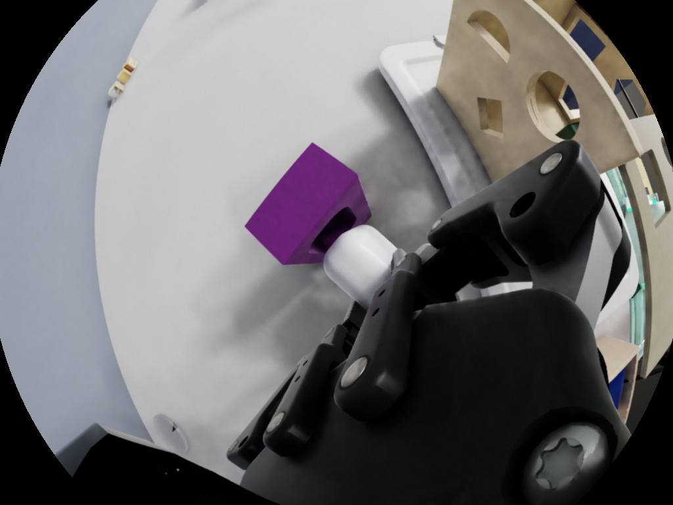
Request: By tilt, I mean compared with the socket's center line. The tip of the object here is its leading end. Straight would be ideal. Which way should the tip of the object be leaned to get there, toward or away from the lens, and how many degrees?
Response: Away from the lens, 5°
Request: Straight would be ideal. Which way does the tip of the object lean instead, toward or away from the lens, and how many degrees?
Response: Toward the lens, 5°
